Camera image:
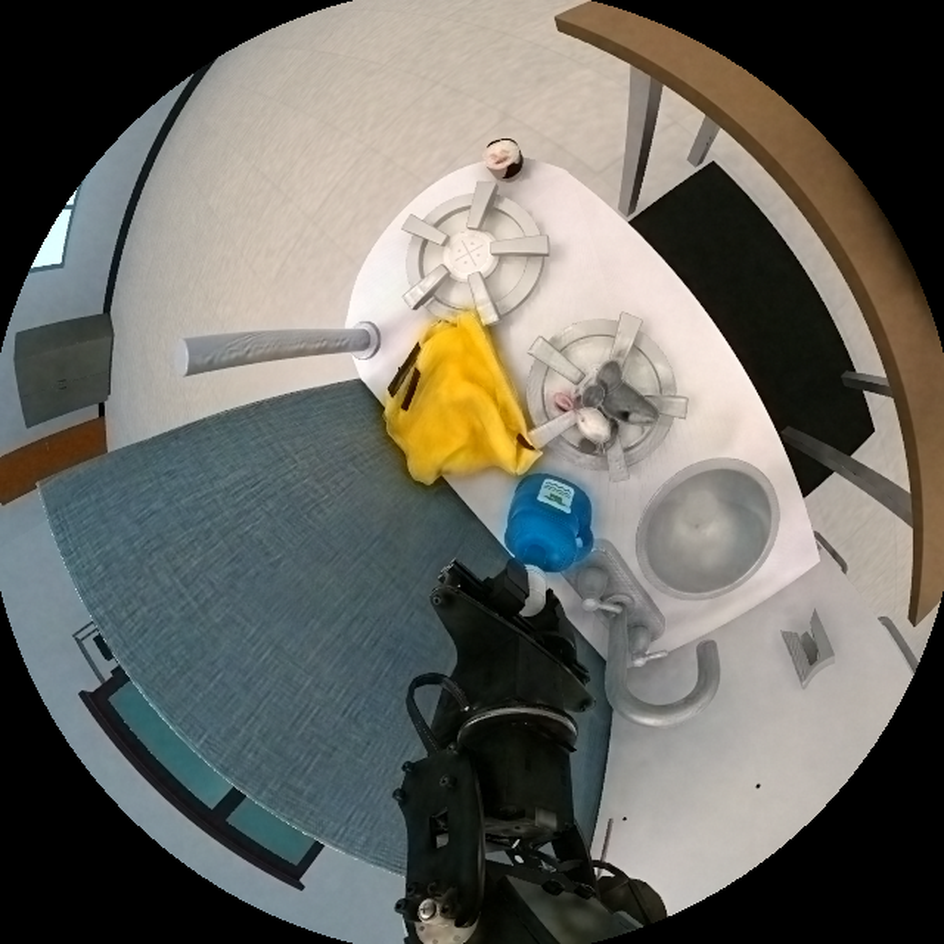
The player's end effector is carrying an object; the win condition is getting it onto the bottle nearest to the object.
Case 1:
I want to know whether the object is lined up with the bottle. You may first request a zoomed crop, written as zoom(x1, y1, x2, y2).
zoom(470, 490, 620, 640)
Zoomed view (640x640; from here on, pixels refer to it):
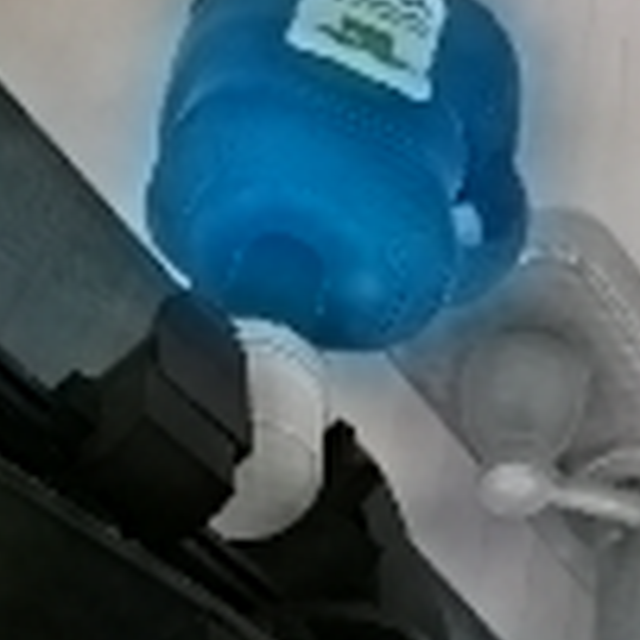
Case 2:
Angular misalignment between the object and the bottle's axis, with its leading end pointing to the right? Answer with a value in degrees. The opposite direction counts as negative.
-11
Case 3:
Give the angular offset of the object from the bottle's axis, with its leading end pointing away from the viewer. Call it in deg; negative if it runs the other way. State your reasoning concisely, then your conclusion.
Leading end at (240, 393)
20 mm back along its center line: (246, 466)
If it were straight, that would be at (208, 483)
The difference has a component of 23.3 px toward the viewer
At about 5.56 px/mm, that's 23.3 / 5.56 = 4.2 mm
Its tail end leans asin(4.2 / 20) = 12° that way, so its leading end points away from the viewer
Answer: 12
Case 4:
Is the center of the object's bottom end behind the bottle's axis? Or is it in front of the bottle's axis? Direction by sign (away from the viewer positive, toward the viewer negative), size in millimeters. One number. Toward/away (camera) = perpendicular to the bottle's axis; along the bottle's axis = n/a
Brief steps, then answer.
Leading end at (240, 393), bottle at (266, 317)
Gap along the axis ≈ 18.4 mm
Pushed straight on, it lands at (265, 321)
Its miss has a component of 4.8 px away from the viewer
Scale that way ≈ 5.24 px/mm
Offset = 4.8 / 5.24 = 0.9 mm
Answer: 0.9
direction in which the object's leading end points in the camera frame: [0.11, -0.18, 0.98]
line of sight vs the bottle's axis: 36°
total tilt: 17°
